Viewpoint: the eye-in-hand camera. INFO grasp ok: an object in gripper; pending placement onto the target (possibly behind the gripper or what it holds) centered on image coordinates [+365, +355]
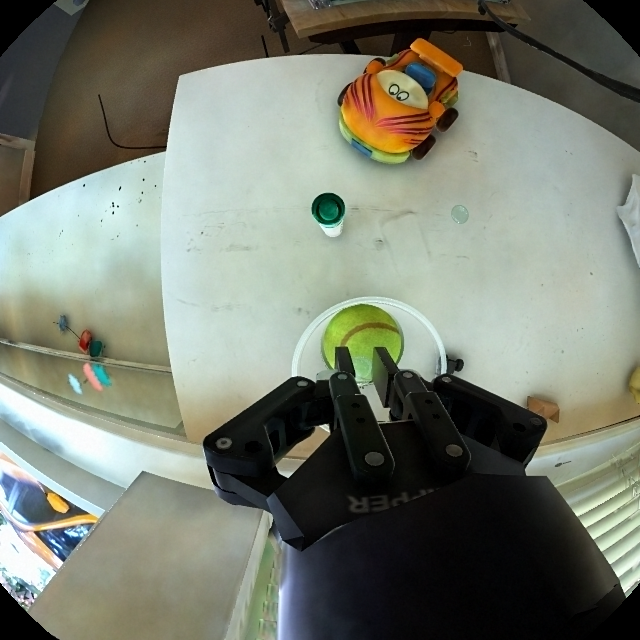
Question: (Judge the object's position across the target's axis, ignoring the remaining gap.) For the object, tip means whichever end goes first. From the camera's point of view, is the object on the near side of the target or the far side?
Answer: The near side.
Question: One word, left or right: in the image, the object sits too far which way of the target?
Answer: left
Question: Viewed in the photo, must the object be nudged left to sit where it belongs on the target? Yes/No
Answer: No
